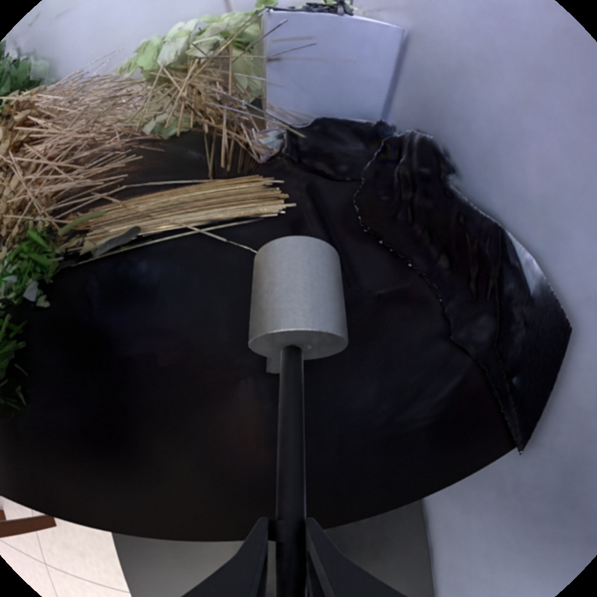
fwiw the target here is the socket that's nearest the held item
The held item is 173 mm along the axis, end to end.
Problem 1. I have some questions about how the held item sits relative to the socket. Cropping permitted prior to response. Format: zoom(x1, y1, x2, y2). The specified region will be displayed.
zoom(230, 330, 350, 450)
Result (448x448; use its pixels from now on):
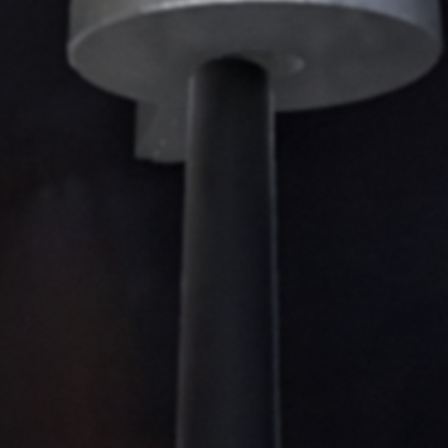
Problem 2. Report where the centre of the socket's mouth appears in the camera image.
[255, 65]
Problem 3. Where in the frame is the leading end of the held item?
[231, 81]
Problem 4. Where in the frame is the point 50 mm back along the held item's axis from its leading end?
[226, 396]
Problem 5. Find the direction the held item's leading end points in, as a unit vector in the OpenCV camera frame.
[0.00, -0.68, 0.73]
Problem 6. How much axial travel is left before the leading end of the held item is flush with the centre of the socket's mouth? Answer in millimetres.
2.4 mm
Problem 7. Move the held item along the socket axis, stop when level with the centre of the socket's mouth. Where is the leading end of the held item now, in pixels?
[230, 66]
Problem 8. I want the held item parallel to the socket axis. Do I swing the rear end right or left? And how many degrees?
right, 1°
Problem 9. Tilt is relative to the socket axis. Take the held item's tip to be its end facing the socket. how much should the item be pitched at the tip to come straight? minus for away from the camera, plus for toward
+19°
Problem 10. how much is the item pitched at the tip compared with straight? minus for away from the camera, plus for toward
-19°
